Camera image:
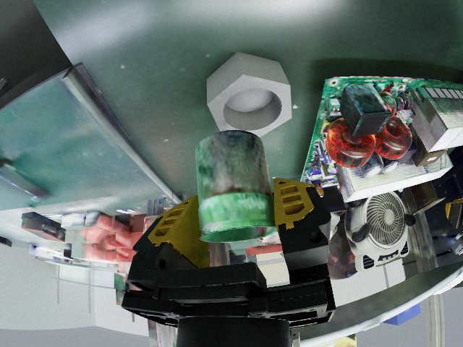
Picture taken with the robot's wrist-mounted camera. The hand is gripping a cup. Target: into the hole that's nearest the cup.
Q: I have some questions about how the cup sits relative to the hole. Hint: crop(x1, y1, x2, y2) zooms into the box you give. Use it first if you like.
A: crop(110, 60, 350, 300)
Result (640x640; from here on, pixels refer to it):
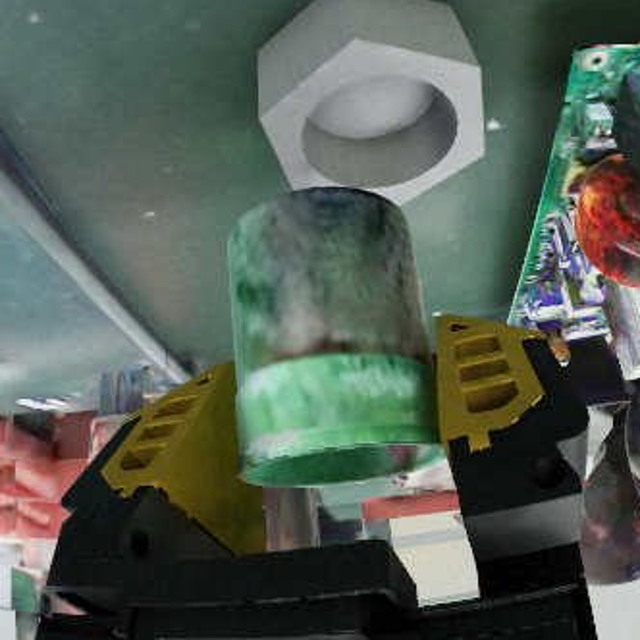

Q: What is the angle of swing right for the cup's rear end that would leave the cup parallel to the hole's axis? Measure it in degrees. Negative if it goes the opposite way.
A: 0

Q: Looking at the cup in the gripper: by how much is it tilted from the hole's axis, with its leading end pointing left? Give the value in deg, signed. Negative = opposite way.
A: 0

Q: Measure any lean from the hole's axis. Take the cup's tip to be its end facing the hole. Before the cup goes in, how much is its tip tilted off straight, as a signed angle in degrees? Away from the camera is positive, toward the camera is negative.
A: -2°

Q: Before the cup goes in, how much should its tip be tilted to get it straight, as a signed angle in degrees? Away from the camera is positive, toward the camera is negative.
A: +2°

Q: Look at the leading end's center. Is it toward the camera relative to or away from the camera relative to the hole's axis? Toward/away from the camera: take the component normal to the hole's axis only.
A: Toward

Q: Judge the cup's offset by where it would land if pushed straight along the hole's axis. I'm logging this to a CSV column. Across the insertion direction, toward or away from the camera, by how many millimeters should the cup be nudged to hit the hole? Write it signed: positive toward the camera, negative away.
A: -6

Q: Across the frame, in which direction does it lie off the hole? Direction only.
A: left

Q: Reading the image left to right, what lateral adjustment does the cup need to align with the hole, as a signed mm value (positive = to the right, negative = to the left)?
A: +26 mm
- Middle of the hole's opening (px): (380, 136)
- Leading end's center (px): (319, 240)
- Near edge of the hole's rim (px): (374, 75)
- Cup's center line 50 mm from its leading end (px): (337, 394)
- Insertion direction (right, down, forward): [-0.09, -0.87, 0.49]
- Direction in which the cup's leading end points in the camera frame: [-0.10, -0.88, 0.46]
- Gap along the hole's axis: 47 mm
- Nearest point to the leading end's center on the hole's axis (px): (403, 238)
